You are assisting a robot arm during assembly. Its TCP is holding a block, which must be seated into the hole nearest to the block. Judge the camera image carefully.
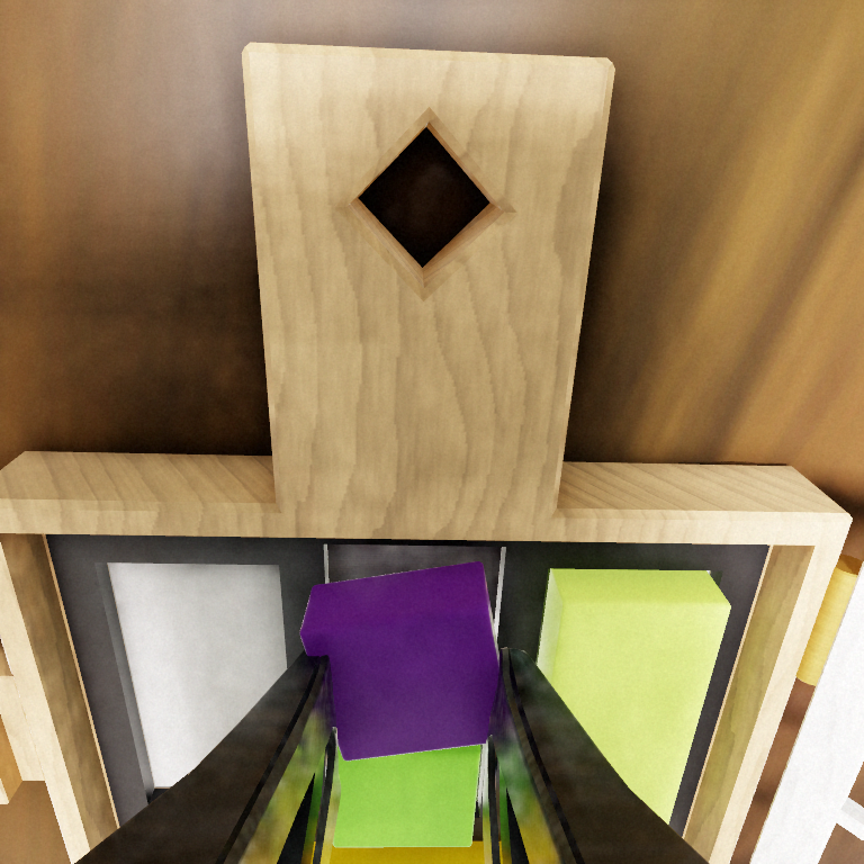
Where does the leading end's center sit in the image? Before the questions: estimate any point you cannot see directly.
(412, 637)
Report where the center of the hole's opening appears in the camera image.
(413, 617)
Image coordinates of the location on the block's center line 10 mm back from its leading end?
(410, 684)
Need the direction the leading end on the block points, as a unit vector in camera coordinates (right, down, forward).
[0.00, -0.42, 0.91]
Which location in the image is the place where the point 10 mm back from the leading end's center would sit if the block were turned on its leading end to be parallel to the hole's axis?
(412, 684)
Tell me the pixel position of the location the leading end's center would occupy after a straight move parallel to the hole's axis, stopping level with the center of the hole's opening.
(412, 617)
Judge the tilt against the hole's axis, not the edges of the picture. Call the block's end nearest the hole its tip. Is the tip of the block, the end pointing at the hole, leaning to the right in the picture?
Yes
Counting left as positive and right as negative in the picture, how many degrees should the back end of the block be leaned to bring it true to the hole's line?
-2°
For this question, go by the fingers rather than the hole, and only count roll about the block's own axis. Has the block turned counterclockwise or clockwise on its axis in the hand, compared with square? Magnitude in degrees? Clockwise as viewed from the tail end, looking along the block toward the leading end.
12° counterclockwise
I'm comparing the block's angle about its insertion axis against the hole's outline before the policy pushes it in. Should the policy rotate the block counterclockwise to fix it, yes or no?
No.
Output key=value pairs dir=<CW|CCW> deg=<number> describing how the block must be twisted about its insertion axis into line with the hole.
dir=CW deg=12
